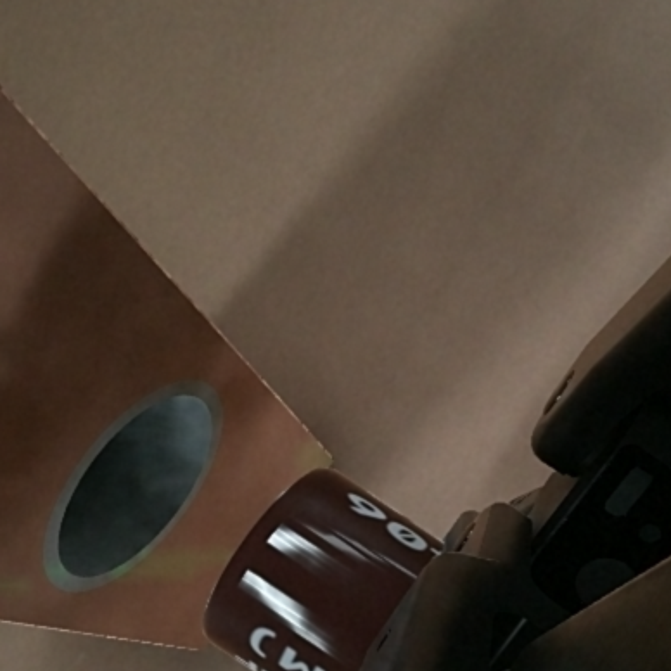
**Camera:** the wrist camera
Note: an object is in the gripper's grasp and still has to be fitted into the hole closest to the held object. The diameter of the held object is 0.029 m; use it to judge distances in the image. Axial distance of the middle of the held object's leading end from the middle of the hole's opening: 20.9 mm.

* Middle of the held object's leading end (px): [266, 549]
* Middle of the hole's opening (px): [140, 487]
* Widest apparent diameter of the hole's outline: 217 px
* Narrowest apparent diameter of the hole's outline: 98 px
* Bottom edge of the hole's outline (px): [75, 575]
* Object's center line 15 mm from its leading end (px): [356, 609]
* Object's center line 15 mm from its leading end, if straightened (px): [356, 607]
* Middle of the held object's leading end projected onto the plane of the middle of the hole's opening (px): [144, 470]
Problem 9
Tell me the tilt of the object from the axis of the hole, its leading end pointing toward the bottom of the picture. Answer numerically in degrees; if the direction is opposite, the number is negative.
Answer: -1
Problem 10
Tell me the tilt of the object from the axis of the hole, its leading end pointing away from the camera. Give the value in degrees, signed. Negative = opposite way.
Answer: -5
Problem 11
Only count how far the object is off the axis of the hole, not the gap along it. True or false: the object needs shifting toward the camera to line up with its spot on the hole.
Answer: False
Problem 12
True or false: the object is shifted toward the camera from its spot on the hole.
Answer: True
